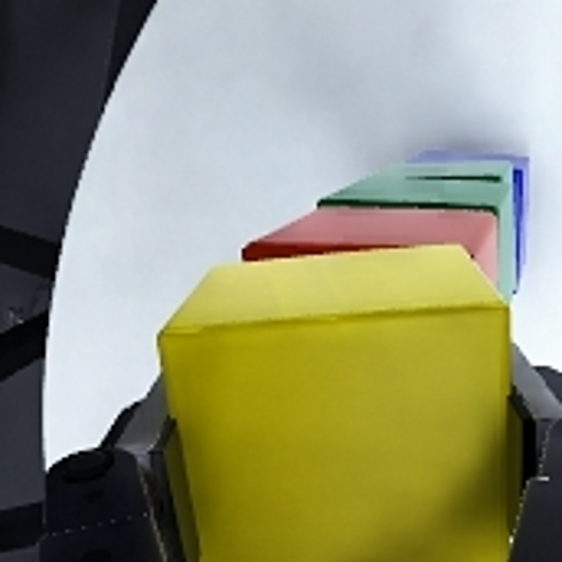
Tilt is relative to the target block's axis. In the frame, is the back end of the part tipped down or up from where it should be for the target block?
up
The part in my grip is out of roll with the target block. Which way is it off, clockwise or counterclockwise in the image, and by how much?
Counterclockwise, by 3°.
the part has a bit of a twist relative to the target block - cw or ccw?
ccw
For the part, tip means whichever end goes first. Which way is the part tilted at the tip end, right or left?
Left
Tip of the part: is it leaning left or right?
Left.
